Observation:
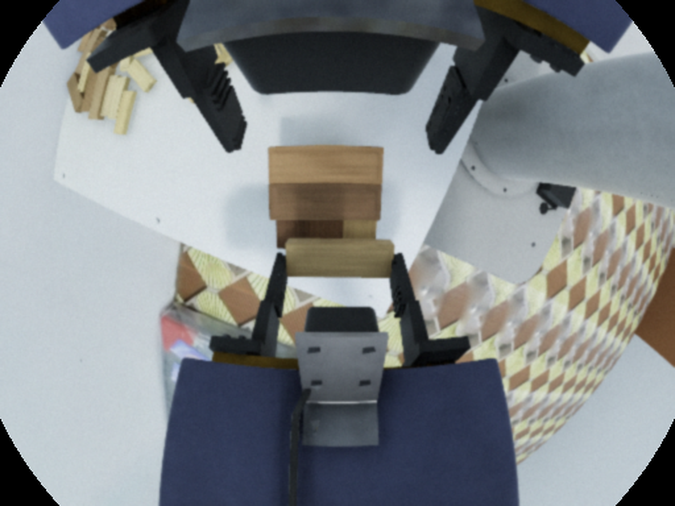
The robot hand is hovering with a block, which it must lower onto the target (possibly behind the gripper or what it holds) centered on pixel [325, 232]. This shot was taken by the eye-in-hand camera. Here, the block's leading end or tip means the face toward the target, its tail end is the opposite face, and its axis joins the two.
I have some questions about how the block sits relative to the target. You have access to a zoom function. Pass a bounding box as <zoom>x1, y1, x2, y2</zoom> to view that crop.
<zoom>230, 150, 400, 320</zoom>
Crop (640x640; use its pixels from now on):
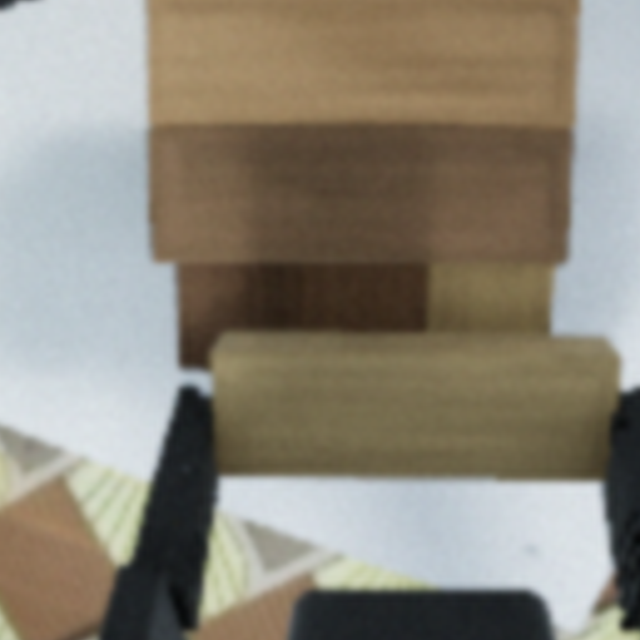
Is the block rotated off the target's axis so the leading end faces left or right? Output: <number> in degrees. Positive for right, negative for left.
1
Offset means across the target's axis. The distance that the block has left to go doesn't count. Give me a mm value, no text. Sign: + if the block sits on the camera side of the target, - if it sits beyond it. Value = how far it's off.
-13.7
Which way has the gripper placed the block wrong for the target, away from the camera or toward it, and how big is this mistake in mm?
Away from the camera, 13.7 mm.
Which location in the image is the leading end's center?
(415, 392)
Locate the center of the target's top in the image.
(363, 311)
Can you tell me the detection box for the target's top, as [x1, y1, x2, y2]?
[298, 245, 430, 375]
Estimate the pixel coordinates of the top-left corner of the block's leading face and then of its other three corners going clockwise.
(223, 330), (608, 334), (598, 452), (229, 448)
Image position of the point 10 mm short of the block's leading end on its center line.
(415, 412)
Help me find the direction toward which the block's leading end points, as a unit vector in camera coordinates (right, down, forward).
[0.00, -0.33, 0.95]
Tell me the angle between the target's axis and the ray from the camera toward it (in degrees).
15
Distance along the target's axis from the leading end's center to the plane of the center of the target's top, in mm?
Can't tell exactly from nearly end-on: about 0 to 11 mm. A side view would help.
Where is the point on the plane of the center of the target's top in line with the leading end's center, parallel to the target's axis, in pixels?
(415, 387)
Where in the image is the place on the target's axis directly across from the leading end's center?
(362, 315)
